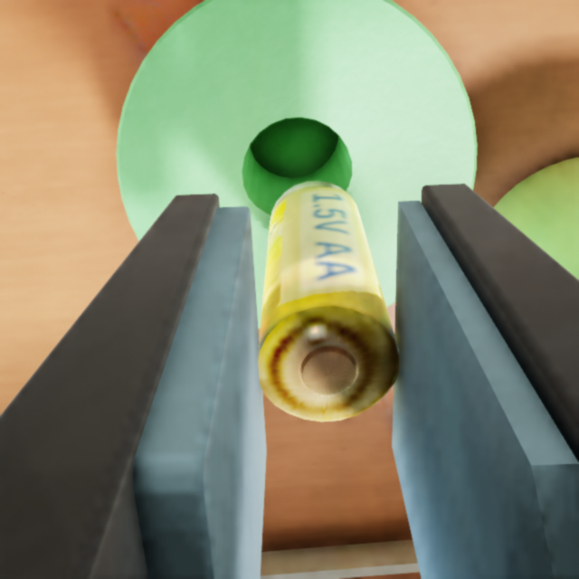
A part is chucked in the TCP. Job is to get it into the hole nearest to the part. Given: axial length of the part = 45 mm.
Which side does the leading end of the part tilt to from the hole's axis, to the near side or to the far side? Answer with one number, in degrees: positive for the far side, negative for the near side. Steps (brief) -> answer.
If it were straight, the part would be seen about 18° from end-on
It's seen about 19° from end-on
Its tail end leans 19 - 18 = 1° to the far side, so its leading end points to the near side
Answer: -1
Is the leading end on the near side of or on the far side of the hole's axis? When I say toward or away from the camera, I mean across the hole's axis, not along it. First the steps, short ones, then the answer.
Leading end at (315, 223), hole at (297, 173)
Gap along the axis ≈ 1.3 mm
Pushed straight in, it lands at (314, 220)
Its miss has a component of 49.1 px to the far side
Scale that way ≈ 6.15 px/mm
Offset = 49.1 / 6.15 = 8.0 mm
Answer: far side
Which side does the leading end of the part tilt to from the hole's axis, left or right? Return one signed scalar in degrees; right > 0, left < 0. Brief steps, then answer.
Leading end at (315, 223)
30 mm back along its center line: (323, 305)
If it were straight, that would be at (327, 302)
The difference has a component of 4.2 px left
At about 8.52 px/mm, that's 4.2 / 8.52 = 0.5 mm
Its tail end leans asin(0.5 / 30) = 1° that way, so its leading end points right
Answer: +1
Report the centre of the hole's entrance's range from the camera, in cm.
10.6 cm
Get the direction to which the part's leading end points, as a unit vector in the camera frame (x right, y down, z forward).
[0.00, -0.41, 0.91]
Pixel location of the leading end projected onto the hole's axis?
(297, 175)
